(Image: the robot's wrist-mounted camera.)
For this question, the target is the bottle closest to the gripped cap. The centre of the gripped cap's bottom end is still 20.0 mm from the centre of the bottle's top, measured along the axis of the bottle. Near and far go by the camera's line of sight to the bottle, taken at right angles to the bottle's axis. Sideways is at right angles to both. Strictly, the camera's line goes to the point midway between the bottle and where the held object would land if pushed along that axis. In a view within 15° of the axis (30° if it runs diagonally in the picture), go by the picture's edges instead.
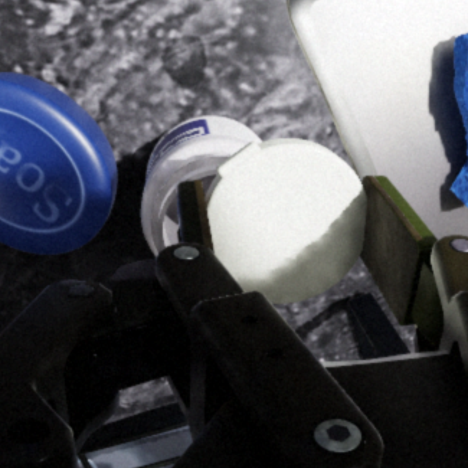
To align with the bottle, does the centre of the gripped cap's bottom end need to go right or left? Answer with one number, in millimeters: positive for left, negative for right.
+17.4
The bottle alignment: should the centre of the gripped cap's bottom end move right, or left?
left
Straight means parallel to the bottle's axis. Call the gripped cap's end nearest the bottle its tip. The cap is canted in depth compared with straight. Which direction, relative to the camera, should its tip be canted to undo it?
Away from the camera
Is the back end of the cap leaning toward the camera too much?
No
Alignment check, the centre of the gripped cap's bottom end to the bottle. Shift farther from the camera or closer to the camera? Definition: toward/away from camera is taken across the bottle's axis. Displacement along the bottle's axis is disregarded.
farther
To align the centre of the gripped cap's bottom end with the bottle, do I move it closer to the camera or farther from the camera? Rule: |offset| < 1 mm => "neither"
farther
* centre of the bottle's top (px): [220, 230]
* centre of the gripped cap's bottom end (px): [283, 218]
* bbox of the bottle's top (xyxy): [157, 169, 283, 288]
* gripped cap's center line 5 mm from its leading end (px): [286, 224]
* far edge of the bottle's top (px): [241, 284]
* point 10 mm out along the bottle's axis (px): [223, 242]
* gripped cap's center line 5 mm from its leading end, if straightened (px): [286, 224]
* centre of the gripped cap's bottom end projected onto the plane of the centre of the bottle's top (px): [271, 196]
